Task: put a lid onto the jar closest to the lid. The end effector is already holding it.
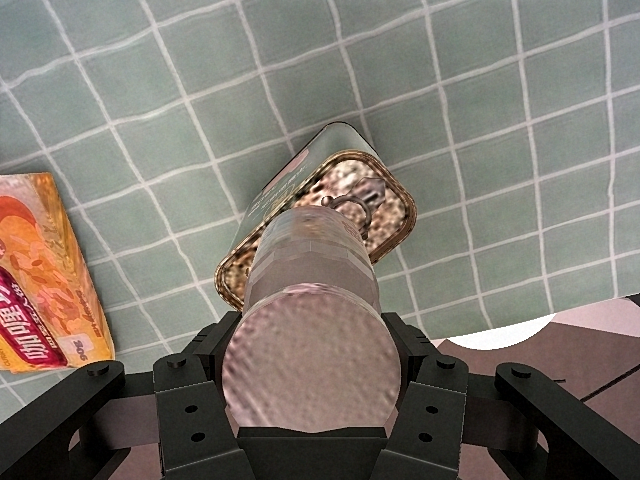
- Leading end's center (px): (311, 363)
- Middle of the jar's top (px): (311, 313)
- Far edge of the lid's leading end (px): (312, 438)
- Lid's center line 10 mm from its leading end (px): (311, 378)
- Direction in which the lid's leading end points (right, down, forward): [-0.02, -0.16, 0.99]
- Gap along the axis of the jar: 14.1 mm
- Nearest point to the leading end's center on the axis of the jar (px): (312, 339)
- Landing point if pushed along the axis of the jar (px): (311, 335)

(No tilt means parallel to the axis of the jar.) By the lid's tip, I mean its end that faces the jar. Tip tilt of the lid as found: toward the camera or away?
As found, the tip is tilted 16° away from the camera.

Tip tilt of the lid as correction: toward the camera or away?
As correction, the tip should be tilted 16° toward the camera.

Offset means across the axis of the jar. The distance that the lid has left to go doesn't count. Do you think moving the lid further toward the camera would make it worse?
No

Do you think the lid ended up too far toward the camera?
No
